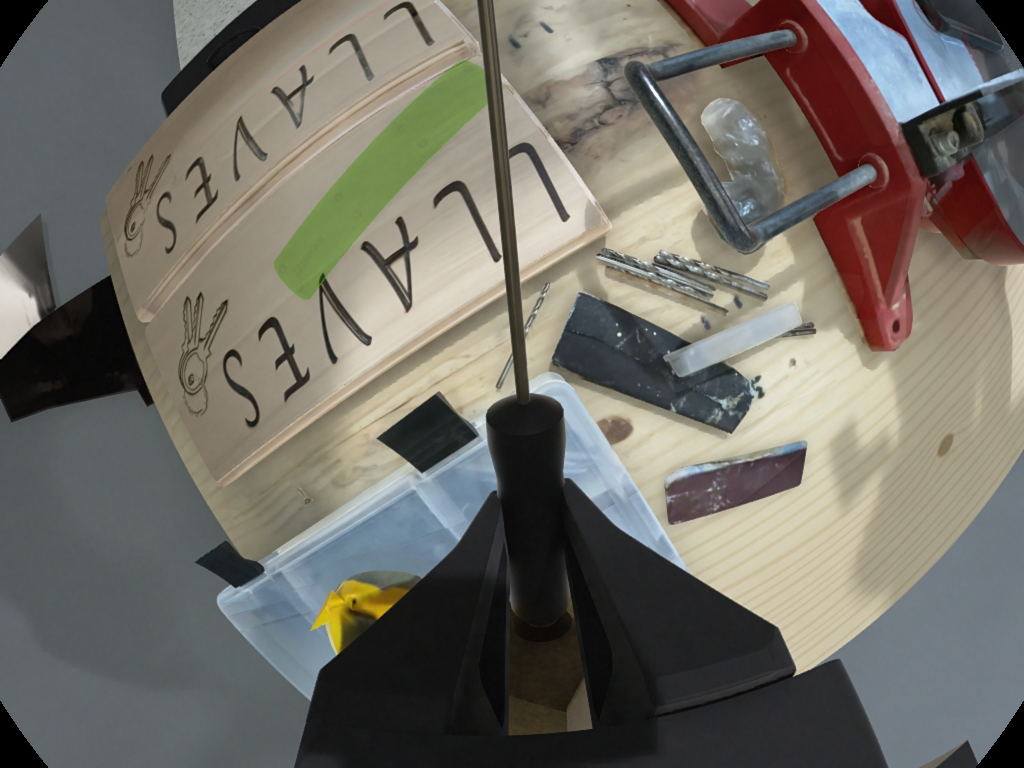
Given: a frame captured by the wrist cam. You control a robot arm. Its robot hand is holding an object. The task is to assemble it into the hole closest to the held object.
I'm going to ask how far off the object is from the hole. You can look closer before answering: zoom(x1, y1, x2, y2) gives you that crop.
zoom(400, 400, 660, 660)
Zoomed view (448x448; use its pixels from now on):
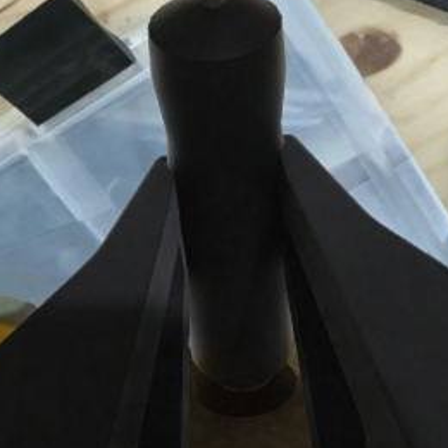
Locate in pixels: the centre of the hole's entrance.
[244, 383]
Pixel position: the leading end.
[243, 364]
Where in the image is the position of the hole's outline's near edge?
[247, 417]
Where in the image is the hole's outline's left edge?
[193, 386]
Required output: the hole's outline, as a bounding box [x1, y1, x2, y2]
[193, 351, 296, 417]
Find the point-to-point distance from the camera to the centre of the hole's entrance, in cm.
16.1 cm
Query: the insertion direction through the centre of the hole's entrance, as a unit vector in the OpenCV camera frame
[0.09, 0.98, 0.15]
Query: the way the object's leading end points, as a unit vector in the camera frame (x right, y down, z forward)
[0.09, 0.88, 0.47]
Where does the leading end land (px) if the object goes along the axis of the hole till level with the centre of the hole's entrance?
[244, 378]
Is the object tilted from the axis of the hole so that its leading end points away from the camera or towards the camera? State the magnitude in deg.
away, 19 degrees
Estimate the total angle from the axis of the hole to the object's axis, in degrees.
19 degrees
